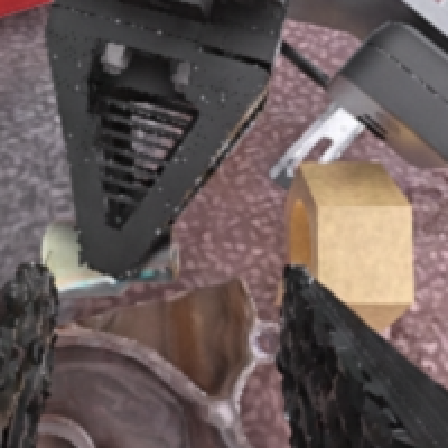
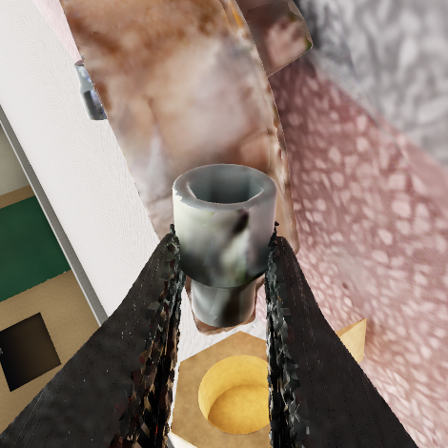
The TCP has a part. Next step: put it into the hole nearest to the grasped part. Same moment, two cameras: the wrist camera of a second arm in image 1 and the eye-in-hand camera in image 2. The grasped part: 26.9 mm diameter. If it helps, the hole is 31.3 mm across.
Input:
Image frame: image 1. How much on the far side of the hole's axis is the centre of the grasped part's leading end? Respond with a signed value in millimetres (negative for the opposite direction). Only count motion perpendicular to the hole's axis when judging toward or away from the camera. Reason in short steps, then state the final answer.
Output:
Image 1: leading end at (175, 253), hole at (299, 246)
Image 2: leading end at (222, 305), hole at (240, 391)
Let g be the gap along the axis, d the offset away from image 1's camera, and s the offset downward in image 1
s ≈ 2.3 mm
In image 1 it looks 41.4 mm out along the axis: 0.98 g + 0.22 d = 41.4
In image 2 it looks 0.0 mm across the axis (right is positive): 1.0 d + 0.07 s = 0.0
Solving: g = 42.3 mm, d = -0.2 mm
Answer: -0.2

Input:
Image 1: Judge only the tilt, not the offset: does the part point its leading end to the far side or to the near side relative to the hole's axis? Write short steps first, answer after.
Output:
If it were straight, the part would be seen about 90° from end-on
It's seen about 99° from end-on
Its rear end leans 99 - 90 = 9° to the far side, so its leading end points to the near side
Answer: near side

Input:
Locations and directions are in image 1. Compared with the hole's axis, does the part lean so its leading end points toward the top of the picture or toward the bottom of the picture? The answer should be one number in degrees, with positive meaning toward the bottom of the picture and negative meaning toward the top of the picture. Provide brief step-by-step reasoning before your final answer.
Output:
Leading end at (175, 253)
30 mm back along its center line: (90, 256)
If it were straight, that would be at (86, 253)
The difference has a component of 3.0 px toward the bottom of the picture
At about 2.94 px/mm, that's 3.0 / 2.94 = 1.0 mm
Its rear end leans asin(1.0 / 30) = 2° that way, so its leading end points toward the top of the picture
Answer: -2

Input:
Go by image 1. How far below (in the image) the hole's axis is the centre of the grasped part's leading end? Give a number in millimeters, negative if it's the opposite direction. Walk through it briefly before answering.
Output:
Leading end at (175, 253), hole at (299, 246)
Gap along the axis ≈ 42.5 mm
Pushed straight in, it lands at (300, 253)
Its miss has a component of 6.9 px toward the bottom of the picture
Scale that way ≈ 2.97 px/mm
Offset = 6.9 / 2.97 = 2.3 mm
Answer: 2.3
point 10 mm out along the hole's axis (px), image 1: (270, 246)
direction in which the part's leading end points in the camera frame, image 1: [0.99, -0.06, -0.16]
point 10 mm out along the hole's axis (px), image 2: (236, 374)
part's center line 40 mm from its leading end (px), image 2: (224, 193)
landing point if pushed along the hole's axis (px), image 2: (239, 385)
